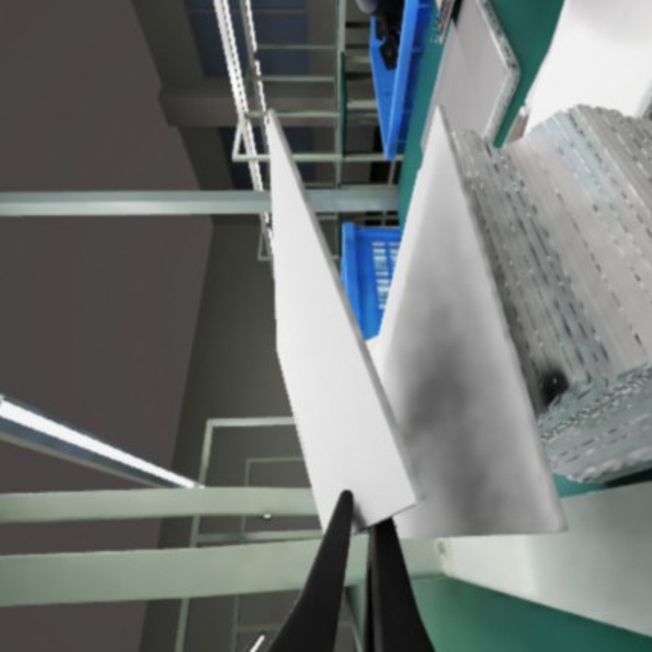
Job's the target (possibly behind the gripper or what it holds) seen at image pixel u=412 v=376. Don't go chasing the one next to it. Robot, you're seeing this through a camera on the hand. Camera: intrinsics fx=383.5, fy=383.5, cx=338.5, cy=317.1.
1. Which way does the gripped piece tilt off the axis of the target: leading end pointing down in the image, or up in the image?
Up
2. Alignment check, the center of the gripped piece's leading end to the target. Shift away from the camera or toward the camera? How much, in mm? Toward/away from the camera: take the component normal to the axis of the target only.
Unclear from this view: probably between 10.0 mm toward and 2.0 mm away. I'd look again from closer, or from another side.
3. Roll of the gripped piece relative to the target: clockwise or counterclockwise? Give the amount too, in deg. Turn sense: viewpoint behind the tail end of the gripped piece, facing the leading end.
Counterclockwise, 2°
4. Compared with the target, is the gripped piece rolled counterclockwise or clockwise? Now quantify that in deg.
Counterclockwise, 2°
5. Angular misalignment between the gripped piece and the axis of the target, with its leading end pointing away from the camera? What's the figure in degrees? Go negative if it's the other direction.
11
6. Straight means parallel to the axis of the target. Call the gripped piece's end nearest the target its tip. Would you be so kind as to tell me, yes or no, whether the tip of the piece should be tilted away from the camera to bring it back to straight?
No
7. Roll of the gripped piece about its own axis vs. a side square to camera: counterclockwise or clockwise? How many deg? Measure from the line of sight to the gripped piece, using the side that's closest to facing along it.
Counterclockwise, 22°
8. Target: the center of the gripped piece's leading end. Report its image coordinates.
(309, 380)
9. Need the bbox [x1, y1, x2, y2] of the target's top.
[378, 101, 558, 540]
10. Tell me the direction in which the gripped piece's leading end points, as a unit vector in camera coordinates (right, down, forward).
[0.95, -0.19, 0.26]
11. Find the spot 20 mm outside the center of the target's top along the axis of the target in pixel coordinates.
(361, 377)
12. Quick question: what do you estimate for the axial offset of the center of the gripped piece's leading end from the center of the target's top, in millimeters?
40.5 mm
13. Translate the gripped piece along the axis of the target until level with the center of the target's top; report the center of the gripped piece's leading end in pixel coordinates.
(412, 377)
